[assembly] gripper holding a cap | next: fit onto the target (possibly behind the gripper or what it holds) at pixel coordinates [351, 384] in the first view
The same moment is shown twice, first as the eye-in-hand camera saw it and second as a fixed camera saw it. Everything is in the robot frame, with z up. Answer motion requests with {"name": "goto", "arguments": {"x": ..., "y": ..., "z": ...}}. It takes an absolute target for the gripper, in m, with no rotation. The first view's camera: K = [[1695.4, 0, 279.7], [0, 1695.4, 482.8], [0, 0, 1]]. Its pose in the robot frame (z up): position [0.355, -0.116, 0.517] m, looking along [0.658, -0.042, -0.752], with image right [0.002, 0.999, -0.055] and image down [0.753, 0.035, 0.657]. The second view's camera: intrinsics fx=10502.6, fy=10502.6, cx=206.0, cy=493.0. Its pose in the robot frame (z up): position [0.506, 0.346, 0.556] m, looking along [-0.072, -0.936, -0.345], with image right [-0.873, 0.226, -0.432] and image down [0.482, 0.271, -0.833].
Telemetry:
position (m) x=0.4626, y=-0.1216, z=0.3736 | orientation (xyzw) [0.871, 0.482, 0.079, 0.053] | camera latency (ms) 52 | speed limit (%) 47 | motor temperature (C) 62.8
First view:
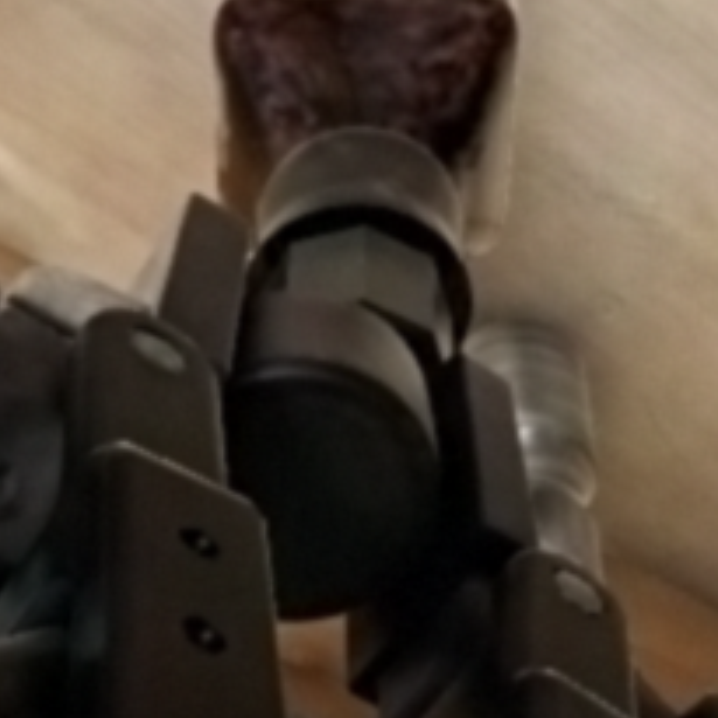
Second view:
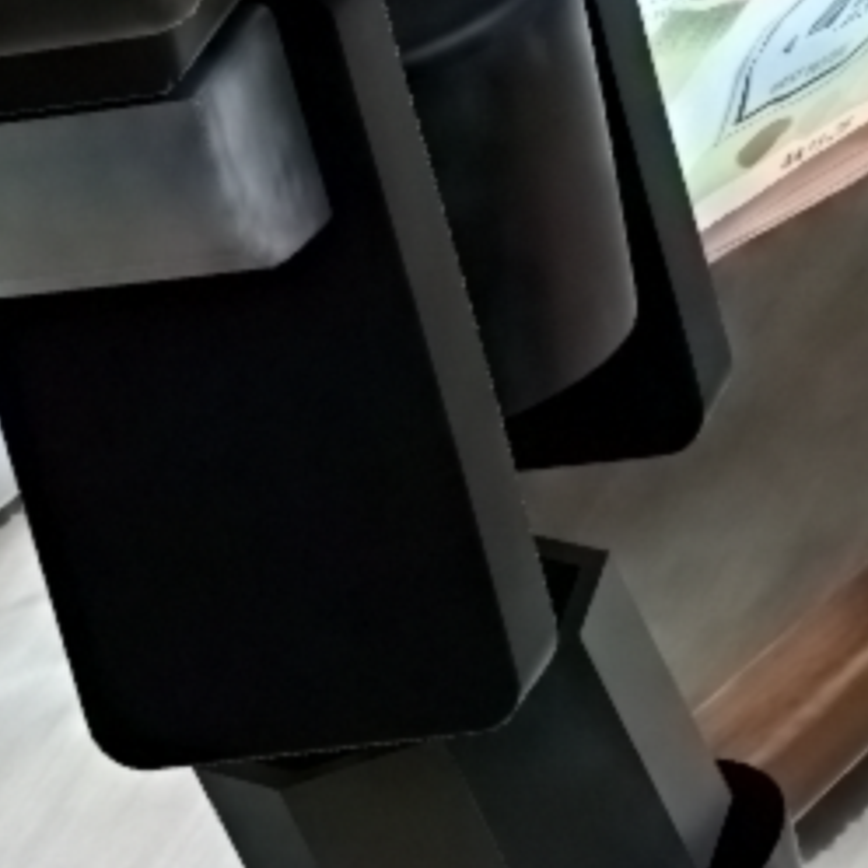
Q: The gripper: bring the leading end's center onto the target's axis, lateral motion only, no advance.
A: {"name": "goto", "arguments": {"x": 0.4680, "y": -0.1161, "z": 0.3736}}
